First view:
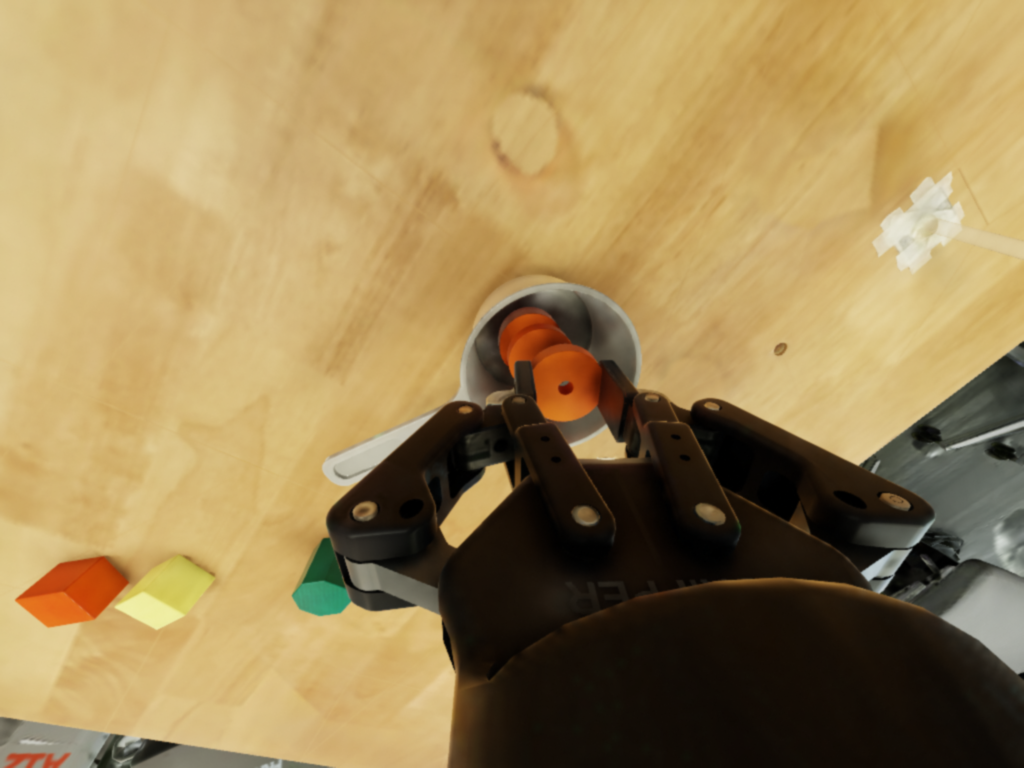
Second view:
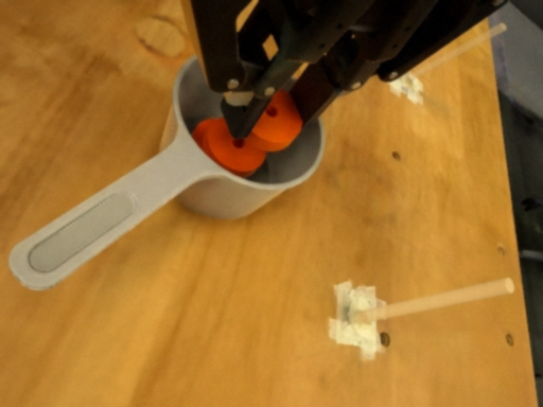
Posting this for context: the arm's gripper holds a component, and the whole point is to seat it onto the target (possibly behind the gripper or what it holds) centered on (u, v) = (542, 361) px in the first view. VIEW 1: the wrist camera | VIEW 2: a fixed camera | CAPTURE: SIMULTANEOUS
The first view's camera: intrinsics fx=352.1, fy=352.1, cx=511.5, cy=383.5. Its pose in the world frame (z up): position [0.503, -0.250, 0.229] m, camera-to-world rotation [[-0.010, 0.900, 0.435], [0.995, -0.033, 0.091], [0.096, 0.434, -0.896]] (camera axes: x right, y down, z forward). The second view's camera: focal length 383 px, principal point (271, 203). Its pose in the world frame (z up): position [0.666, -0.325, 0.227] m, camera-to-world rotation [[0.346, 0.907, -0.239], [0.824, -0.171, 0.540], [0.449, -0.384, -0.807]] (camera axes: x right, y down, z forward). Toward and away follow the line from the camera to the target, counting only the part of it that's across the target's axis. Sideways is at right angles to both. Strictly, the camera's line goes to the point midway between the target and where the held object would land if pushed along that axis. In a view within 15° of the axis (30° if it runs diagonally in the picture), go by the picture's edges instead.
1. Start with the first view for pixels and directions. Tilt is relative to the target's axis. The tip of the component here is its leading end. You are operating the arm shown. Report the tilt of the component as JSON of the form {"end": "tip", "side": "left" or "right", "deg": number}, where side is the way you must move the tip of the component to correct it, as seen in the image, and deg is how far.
{"end": "tip", "side": "left", "deg": 3}

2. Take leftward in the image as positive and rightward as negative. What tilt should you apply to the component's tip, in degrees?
3°

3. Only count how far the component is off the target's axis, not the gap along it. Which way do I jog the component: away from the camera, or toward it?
toward

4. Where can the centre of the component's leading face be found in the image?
(562, 379)

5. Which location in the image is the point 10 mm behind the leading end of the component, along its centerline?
(565, 388)

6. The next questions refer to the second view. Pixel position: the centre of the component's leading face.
(264, 121)

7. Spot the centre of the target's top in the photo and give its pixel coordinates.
(238, 142)

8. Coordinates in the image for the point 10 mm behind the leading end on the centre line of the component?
(271, 111)

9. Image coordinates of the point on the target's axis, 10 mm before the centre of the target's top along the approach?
(245, 133)

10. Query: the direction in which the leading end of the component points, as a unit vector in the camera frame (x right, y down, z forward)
[-0.39, 0.38, 0.84]

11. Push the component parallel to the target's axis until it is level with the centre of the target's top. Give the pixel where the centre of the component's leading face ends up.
(247, 142)

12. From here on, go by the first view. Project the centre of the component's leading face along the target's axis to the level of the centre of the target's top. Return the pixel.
(553, 362)
